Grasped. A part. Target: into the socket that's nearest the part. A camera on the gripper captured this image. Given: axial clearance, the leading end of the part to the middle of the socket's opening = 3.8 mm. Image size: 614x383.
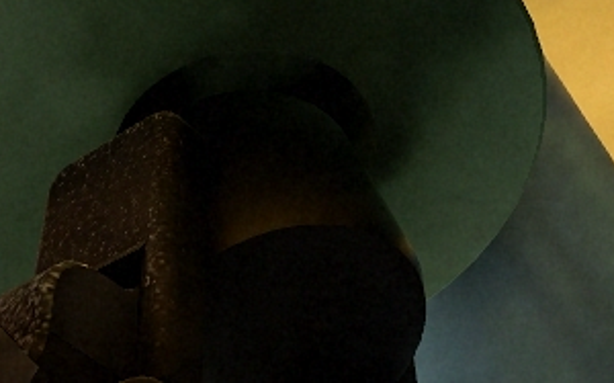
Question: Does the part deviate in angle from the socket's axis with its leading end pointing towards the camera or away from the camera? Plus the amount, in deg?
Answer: 4° away

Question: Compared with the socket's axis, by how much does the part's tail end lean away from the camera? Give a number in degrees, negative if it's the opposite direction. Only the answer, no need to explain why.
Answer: -4

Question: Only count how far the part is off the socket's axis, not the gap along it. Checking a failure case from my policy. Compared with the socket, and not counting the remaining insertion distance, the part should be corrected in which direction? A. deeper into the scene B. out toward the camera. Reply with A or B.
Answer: B

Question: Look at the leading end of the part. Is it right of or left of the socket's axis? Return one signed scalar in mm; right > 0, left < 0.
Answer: -3.0

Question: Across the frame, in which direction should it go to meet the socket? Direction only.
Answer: right

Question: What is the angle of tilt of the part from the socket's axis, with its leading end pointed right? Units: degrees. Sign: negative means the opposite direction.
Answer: -7

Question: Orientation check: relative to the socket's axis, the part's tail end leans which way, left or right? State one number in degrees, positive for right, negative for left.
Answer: 7

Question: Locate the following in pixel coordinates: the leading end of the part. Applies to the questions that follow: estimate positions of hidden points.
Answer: (232, 203)

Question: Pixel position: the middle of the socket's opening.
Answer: (245, 160)

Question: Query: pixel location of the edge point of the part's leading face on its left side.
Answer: (102, 242)

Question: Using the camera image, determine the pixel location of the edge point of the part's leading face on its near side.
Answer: (209, 93)

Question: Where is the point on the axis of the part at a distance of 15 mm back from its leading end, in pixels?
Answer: (261, 273)

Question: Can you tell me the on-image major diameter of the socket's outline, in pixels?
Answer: 269

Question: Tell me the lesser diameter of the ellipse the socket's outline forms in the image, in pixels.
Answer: 207

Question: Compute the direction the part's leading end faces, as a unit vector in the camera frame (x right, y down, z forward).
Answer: [-0.26, -0.41, 0.87]

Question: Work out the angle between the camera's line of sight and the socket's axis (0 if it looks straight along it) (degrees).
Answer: 41

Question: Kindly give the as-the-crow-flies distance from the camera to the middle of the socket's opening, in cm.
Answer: 15.2 cm

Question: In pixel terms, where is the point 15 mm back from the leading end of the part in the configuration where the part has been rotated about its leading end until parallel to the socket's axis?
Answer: (247, 283)

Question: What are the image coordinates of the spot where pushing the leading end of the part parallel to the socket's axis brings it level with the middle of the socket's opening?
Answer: (229, 185)
